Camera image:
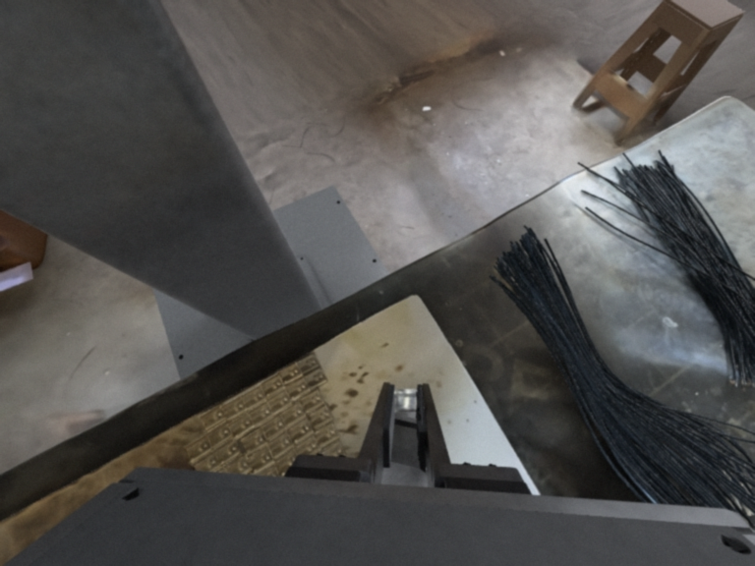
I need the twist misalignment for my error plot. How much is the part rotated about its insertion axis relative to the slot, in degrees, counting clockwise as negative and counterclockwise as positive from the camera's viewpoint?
8.7°
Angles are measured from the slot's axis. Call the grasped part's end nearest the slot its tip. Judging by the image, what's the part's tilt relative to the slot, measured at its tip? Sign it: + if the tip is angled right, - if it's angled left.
10.2°
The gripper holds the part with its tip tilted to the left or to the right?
The tip is tilted to the right.
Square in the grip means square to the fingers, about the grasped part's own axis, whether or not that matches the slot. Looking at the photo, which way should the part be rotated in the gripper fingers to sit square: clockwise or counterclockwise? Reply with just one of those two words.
clockwise
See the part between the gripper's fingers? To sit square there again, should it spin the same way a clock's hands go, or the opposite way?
It should spin the same way as a clock's hands, by 8.3°.
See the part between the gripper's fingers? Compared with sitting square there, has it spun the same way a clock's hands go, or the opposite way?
It has spun the opposite way to a clock's hands, by 8.3°.
